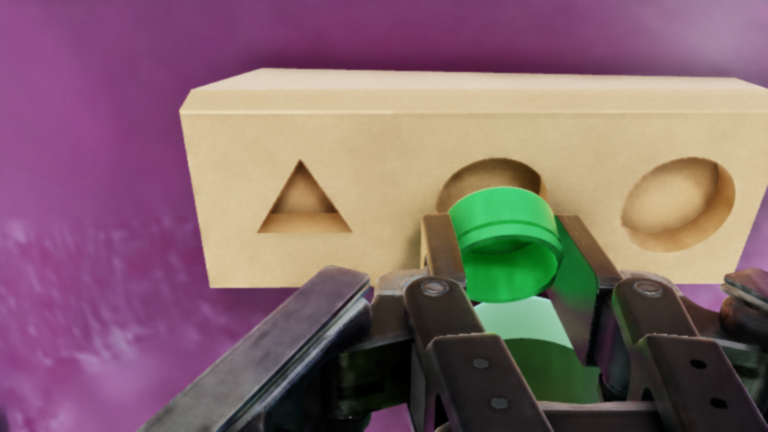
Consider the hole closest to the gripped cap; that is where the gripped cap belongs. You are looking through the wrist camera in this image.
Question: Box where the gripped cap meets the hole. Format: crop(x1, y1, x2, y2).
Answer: crop(400, 130, 590, 320)
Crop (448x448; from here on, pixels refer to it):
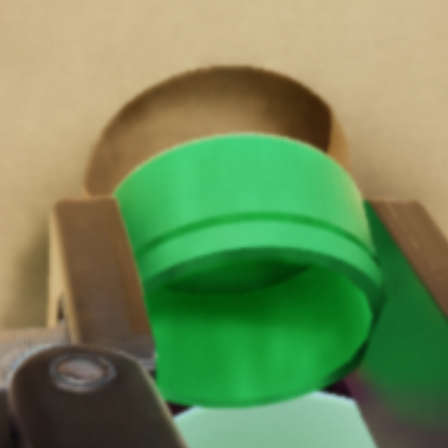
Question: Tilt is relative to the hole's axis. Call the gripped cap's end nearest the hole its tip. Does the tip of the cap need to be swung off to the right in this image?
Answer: No.
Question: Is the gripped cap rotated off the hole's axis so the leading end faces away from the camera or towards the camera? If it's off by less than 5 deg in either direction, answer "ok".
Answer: Towards
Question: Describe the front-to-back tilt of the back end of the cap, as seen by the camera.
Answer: Leaning away from the camera
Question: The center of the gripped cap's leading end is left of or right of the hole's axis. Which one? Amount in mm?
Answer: 0.2 mm right
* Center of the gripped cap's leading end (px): (227, 212)
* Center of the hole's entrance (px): (216, 184)
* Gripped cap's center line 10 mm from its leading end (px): (238, 284)
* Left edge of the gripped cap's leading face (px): (103, 238)
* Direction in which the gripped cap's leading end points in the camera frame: [-0.01, -0.77, 0.64]
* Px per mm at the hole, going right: 8.8
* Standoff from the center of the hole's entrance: 5.9 mm
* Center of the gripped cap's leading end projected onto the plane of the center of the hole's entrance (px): (218, 184)
